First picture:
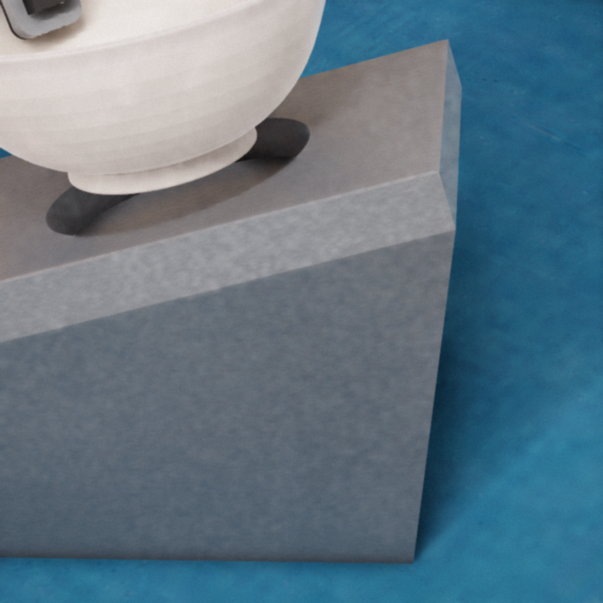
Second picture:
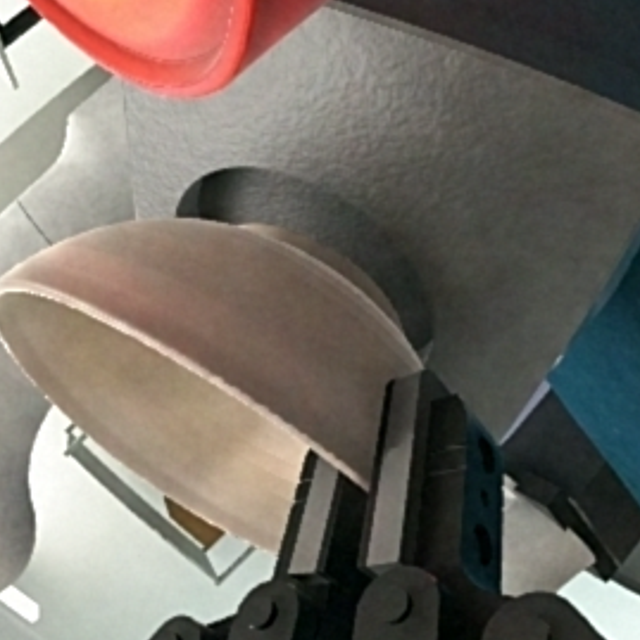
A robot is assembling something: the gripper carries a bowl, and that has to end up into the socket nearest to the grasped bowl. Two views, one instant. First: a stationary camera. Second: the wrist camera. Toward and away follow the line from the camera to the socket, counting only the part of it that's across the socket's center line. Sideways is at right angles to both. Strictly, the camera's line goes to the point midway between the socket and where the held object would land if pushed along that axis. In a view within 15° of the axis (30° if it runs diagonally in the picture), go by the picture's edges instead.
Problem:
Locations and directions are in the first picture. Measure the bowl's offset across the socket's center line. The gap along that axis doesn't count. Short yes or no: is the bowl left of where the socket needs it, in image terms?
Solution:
Yes

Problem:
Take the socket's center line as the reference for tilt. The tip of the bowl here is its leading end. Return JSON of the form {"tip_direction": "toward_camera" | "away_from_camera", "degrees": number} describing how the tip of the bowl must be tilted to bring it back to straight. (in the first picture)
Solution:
{"tip_direction": "toward_camera", "degrees": 3}

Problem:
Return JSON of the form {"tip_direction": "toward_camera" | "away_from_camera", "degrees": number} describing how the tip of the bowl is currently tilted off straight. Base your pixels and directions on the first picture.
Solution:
{"tip_direction": "away_from_camera", "degrees": 3}

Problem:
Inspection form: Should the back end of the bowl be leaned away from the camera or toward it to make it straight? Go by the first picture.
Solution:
The back end should be leaned 3° away from the camera.

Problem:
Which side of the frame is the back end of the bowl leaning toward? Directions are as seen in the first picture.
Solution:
Right

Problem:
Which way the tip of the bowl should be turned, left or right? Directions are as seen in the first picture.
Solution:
It should be turned to the right.

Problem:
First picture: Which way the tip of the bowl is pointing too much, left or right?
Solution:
It points too much to the left.

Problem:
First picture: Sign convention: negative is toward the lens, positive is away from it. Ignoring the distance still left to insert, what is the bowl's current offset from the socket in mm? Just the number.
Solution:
6.1

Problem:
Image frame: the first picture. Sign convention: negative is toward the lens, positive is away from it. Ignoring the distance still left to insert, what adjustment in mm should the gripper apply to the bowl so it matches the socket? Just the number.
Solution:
-6.1
